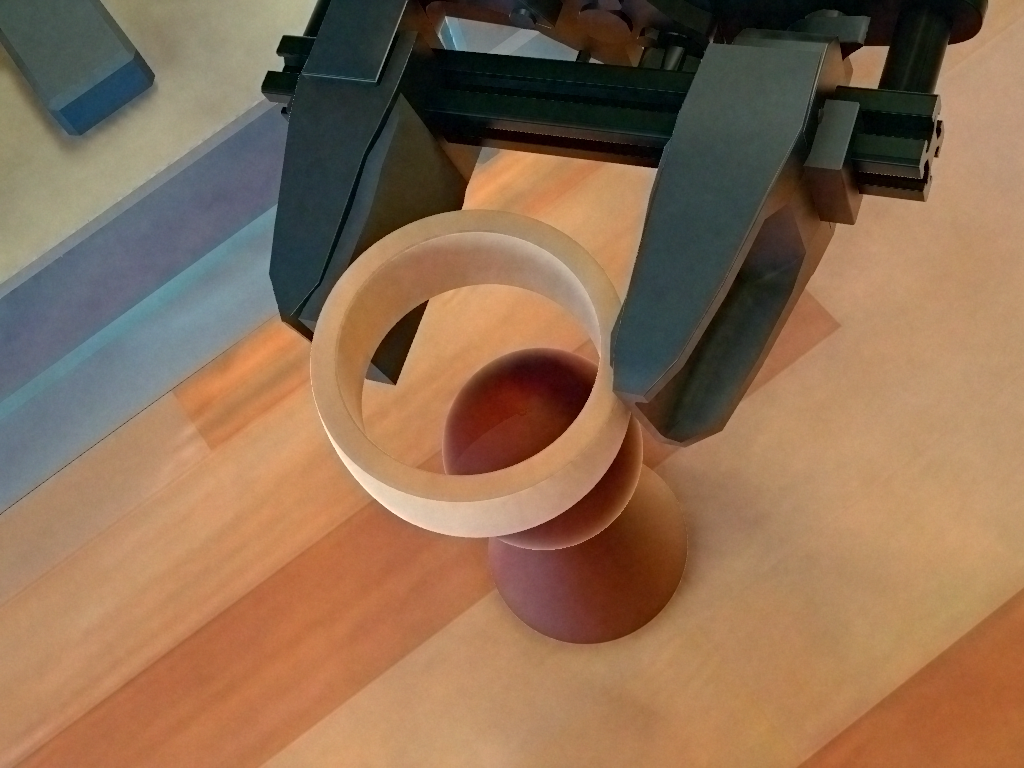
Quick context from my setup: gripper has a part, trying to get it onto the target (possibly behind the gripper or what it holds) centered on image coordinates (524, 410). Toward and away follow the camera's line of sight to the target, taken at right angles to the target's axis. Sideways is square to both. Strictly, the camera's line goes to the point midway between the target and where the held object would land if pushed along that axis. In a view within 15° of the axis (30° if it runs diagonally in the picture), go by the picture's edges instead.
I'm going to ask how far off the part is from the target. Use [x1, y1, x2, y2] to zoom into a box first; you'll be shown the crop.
[190, 150, 680, 640]
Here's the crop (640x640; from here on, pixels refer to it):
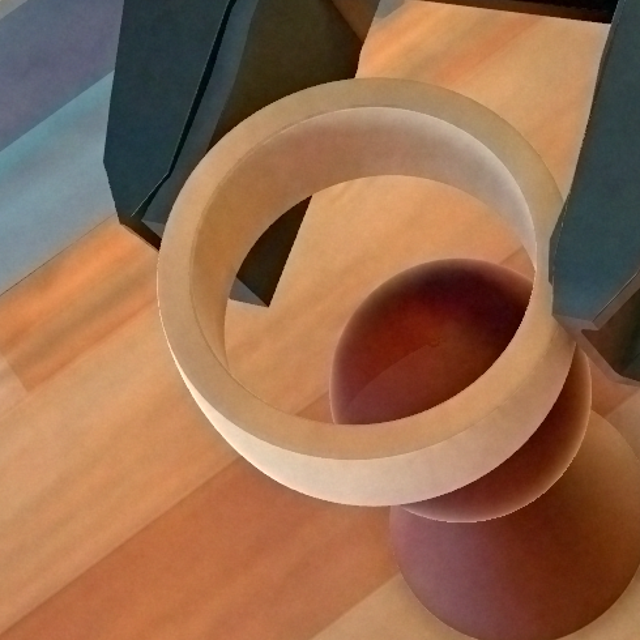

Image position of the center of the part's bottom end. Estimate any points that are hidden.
(382, 319)

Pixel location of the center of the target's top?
(437, 340)

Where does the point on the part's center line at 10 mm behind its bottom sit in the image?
(369, 281)

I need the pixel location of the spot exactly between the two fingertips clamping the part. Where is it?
(376, 316)

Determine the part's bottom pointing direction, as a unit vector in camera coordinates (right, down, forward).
[0.11, 0.39, 0.92]

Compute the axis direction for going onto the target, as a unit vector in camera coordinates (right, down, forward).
[0.17, 0.37, 0.91]

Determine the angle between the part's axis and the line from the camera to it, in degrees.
24

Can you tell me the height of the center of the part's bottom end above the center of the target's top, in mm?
10.2

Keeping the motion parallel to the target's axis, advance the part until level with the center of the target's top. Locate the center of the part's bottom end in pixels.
(400, 353)

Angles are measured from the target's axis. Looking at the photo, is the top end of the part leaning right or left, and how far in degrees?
Right, 4°

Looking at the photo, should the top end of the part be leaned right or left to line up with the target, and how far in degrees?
Left, 4°

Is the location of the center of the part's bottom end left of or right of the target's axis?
Left

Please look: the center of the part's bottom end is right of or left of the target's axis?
Left
